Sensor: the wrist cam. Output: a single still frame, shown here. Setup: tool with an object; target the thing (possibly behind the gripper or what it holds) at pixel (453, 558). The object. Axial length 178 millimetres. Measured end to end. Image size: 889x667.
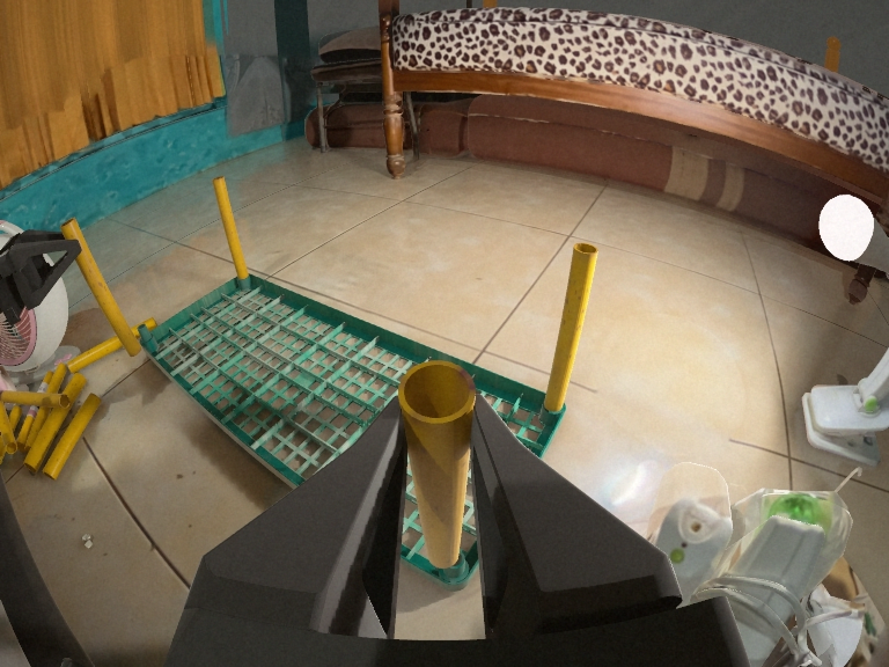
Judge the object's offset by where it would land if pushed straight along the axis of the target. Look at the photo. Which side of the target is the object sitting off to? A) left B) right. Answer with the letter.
A
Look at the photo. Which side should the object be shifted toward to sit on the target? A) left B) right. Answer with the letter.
B
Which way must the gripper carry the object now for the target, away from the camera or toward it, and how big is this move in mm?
Away from the camera, 10.9 mm.
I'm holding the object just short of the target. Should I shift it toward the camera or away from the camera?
I should shift it away from the camera.
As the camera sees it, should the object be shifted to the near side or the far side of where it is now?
the far side
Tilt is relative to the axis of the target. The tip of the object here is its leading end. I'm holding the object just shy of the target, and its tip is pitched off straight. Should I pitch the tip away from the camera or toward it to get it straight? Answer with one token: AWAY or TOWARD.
TOWARD
